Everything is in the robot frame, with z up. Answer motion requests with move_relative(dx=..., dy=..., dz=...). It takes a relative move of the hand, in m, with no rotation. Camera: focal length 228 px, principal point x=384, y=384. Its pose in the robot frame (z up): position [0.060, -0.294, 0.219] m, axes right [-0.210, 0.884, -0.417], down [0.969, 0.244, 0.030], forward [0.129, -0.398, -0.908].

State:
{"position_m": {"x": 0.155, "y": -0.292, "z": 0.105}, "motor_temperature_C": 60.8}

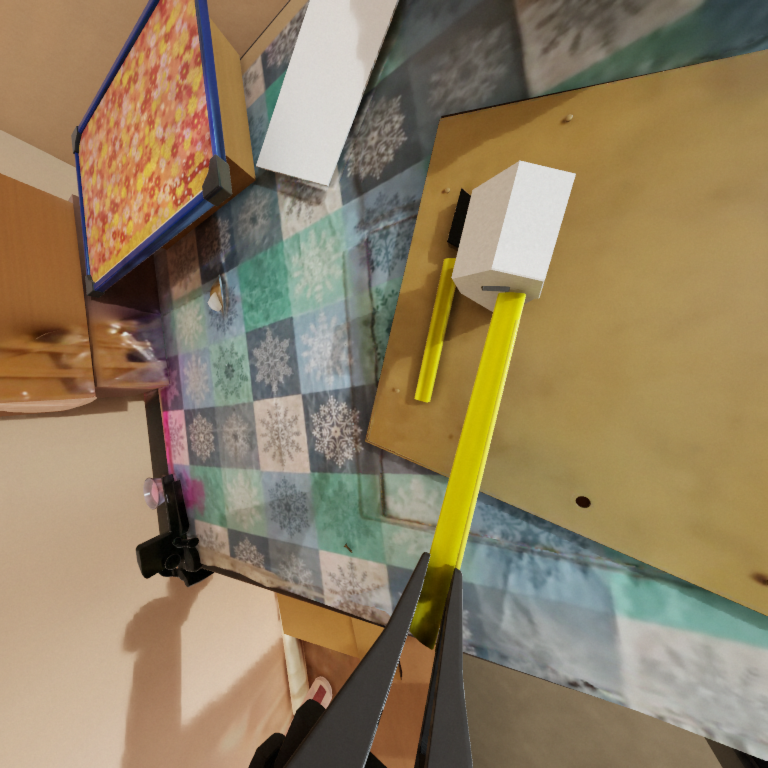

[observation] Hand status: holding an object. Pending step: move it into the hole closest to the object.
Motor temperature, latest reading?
60.8 C
